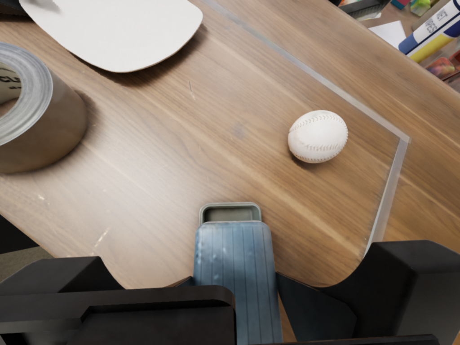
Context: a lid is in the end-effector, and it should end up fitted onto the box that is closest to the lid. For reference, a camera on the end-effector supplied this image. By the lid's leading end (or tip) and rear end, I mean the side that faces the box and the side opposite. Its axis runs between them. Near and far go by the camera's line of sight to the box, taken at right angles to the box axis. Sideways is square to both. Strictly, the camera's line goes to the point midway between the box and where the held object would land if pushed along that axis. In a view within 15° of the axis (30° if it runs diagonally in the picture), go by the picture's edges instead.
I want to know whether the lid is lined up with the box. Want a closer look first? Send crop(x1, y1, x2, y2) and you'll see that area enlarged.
crop(140, 105, 380, 345)
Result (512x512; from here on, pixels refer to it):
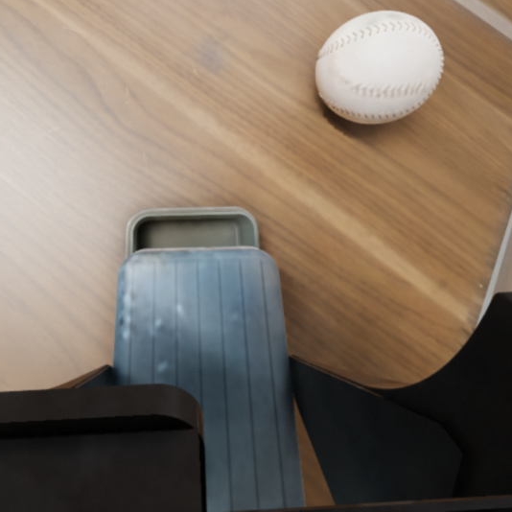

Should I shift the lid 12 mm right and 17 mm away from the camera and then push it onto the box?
Not yet. That move goes the wrong way. Tilt the lid's rear end 5 degrees right and 10 degrees away from the camera, pivoting on its leading end. Move the lid 12 mm right and 17 mm towards the camera. Then guide it straight on.
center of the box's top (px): [198, 322]
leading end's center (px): [200, 383]
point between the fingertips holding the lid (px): [200, 369]
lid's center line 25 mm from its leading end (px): [202, 406]
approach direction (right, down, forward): [-0.17, 0.26, 0.95]
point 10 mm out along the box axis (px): [202, 327]
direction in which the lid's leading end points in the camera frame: [0.00, 0.35, 0.94]
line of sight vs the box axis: 18 degrees
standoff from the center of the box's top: 17 mm
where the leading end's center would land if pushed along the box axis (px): [194, 367]
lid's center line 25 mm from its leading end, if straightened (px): [213, 413]
